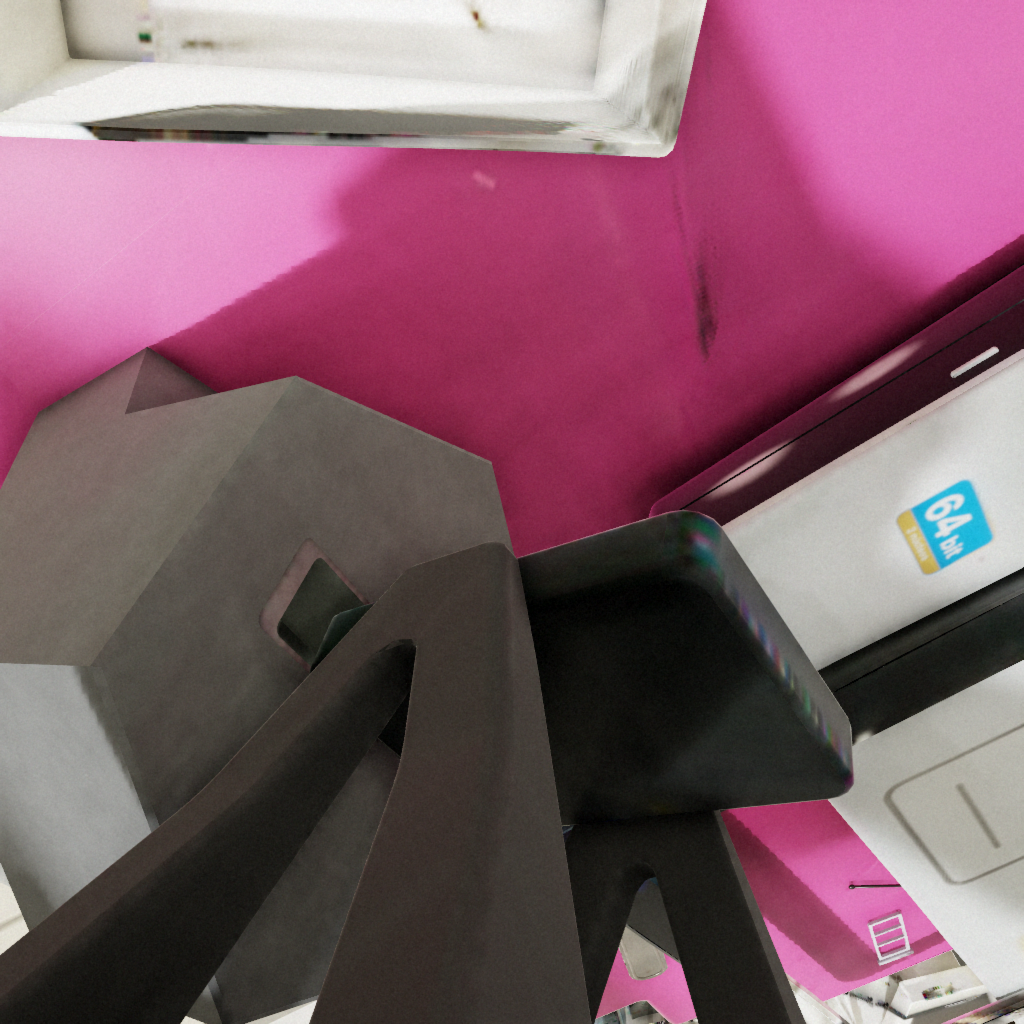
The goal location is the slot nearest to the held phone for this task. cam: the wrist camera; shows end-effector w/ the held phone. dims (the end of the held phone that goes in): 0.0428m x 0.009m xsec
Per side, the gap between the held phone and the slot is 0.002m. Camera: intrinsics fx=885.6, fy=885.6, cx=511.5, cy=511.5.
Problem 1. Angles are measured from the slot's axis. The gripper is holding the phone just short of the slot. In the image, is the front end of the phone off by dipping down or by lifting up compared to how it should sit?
down
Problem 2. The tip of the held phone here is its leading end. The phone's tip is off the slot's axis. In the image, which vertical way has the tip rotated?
Down
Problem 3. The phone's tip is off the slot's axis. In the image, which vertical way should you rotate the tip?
Up
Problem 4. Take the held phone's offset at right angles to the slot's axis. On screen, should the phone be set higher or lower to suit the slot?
higher
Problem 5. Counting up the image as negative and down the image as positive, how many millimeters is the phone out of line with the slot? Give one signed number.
+6 mm
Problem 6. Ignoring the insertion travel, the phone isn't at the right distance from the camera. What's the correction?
Move it farther from the camera.
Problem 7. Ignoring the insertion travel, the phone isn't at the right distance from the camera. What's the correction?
Move it farther from the camera.
